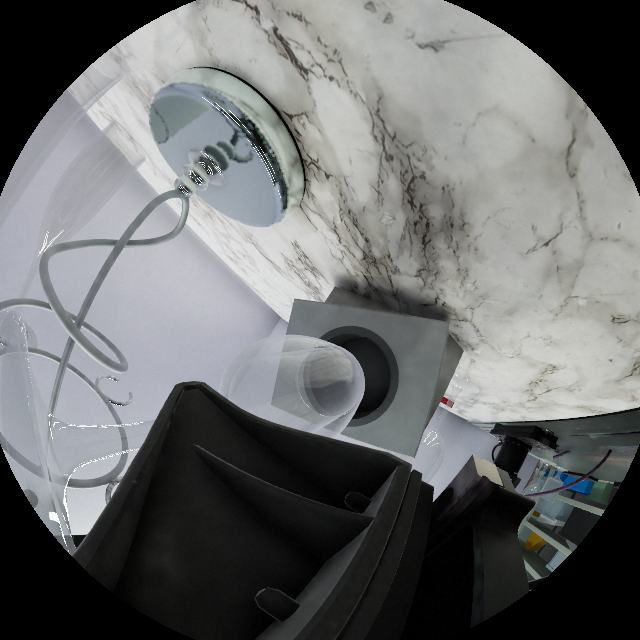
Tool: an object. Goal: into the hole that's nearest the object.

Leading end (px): [328, 382]
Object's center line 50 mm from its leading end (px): [292, 394]
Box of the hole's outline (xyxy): [309, 333, 390, 419]
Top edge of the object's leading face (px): [321, 344]
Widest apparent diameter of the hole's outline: 86 px
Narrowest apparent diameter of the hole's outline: 81 px
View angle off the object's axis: 26 deg
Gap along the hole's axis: 13.3 mm
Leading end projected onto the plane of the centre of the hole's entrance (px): [335, 381]
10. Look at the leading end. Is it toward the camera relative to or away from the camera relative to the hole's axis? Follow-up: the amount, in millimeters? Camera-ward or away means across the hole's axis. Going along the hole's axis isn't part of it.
Away, 11.2 mm
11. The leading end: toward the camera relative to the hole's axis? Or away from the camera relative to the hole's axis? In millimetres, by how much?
Away, 11.2 mm
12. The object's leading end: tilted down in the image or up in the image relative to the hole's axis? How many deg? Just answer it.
Up, 5 deg
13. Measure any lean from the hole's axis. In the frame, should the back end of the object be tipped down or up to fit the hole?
up
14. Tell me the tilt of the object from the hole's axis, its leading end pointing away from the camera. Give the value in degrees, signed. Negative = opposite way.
1
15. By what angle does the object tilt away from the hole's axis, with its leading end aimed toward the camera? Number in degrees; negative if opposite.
-1
